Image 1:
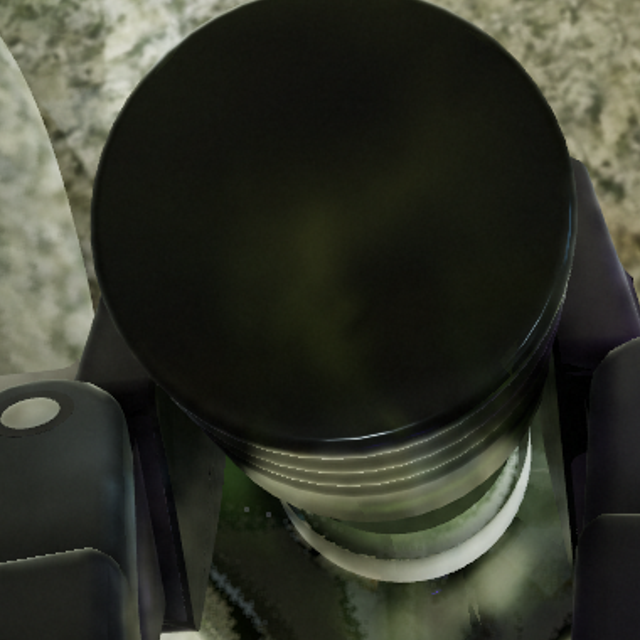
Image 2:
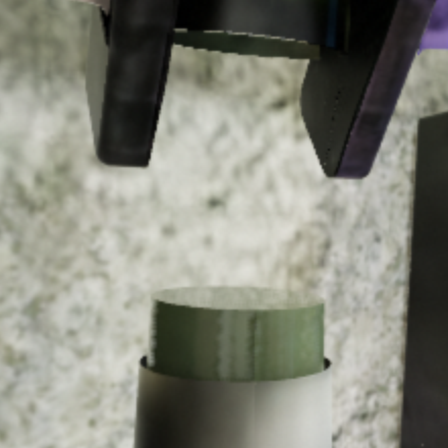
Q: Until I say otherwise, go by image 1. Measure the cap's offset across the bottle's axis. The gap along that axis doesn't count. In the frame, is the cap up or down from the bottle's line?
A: It's down from the line in the frame.
